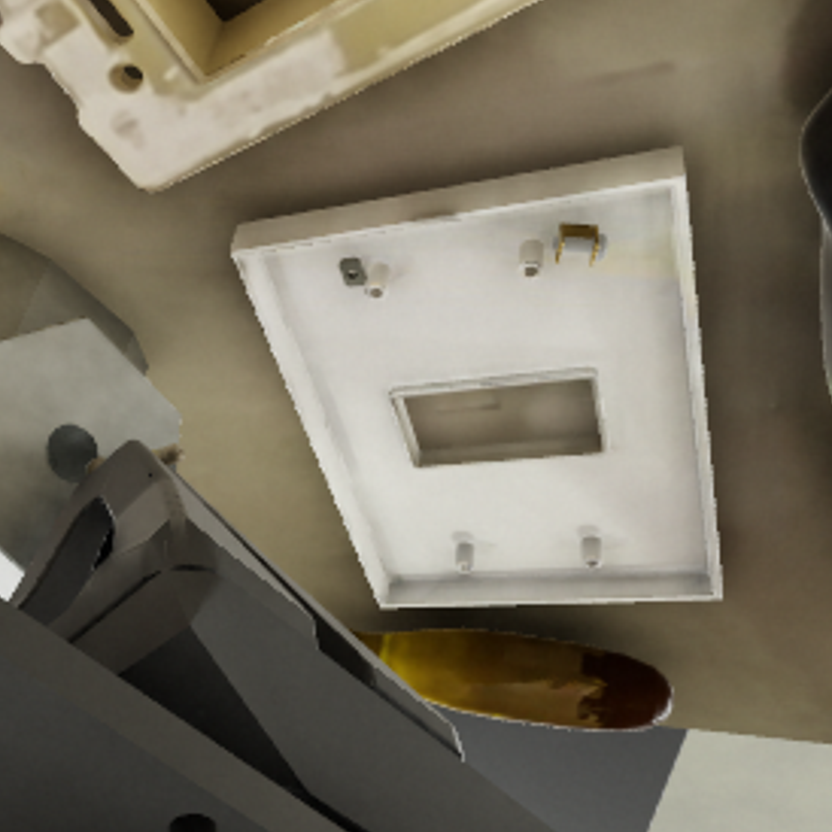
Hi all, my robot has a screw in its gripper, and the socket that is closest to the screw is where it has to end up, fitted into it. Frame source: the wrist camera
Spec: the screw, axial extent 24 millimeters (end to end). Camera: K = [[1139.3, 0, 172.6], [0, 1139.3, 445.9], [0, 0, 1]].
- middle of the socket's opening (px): x=73, y=453
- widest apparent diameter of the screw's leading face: 36 px
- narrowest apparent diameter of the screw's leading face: 30 px
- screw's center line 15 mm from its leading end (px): x=146, y=461
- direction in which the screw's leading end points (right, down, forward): [-0.59, 0.18, 0.79]
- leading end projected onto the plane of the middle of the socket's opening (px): x=92, y=477
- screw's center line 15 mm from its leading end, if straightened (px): x=145, y=460
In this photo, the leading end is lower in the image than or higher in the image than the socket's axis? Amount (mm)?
5.2 mm lower
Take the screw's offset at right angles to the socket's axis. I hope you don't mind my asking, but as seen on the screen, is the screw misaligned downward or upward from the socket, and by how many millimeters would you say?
Downward, 5.2 mm
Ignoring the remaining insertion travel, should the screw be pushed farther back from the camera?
No.
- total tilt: 1°
